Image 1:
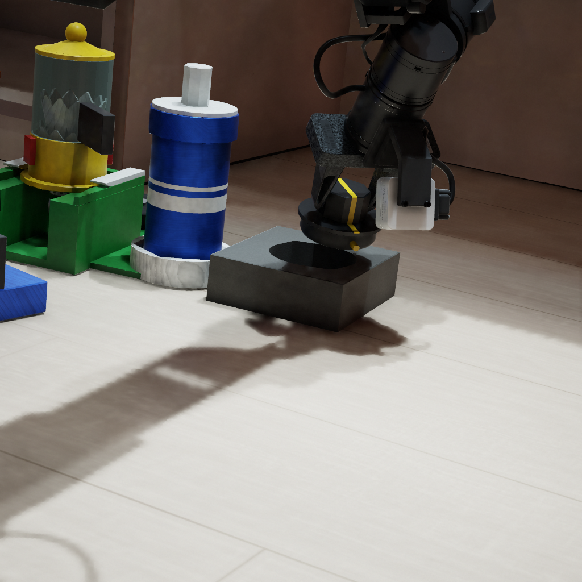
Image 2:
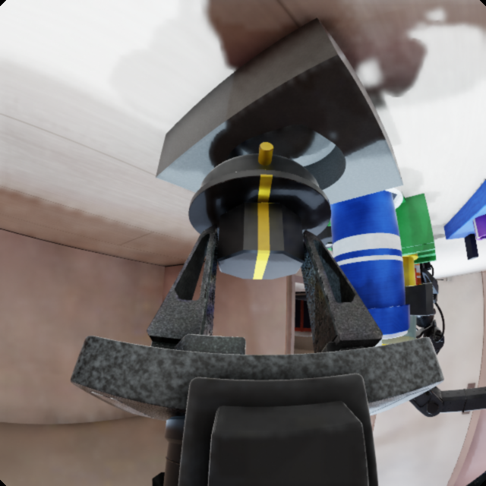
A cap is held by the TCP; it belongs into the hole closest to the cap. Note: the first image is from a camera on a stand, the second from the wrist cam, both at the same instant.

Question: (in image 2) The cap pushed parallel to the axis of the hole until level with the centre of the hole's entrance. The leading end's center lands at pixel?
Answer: [259, 163]
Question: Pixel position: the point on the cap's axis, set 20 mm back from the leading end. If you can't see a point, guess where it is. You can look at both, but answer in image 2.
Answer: [259, 223]
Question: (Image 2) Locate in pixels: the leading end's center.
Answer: [259, 193]
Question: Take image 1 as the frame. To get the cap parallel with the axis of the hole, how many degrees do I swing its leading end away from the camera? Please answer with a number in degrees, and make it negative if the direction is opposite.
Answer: -9
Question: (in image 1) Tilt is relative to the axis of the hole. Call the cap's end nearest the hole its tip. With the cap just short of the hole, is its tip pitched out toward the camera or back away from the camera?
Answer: Back away from the camera
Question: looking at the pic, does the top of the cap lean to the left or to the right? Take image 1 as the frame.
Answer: right
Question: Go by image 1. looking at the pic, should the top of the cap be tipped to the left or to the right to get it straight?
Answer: left
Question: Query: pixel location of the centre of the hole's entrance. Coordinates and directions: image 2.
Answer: [285, 171]
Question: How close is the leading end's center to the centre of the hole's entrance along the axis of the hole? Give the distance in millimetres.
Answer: 21.8 mm
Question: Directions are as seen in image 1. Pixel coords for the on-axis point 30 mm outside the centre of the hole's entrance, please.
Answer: [316, 222]
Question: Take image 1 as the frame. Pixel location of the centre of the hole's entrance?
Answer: [313, 254]
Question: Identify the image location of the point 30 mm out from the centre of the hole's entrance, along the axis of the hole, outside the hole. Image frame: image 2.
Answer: [287, 212]
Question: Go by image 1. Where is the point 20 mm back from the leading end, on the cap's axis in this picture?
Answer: [341, 213]
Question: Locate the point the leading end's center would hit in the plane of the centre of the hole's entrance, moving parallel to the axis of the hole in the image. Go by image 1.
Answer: [334, 257]
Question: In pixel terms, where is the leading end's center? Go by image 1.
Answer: [337, 234]
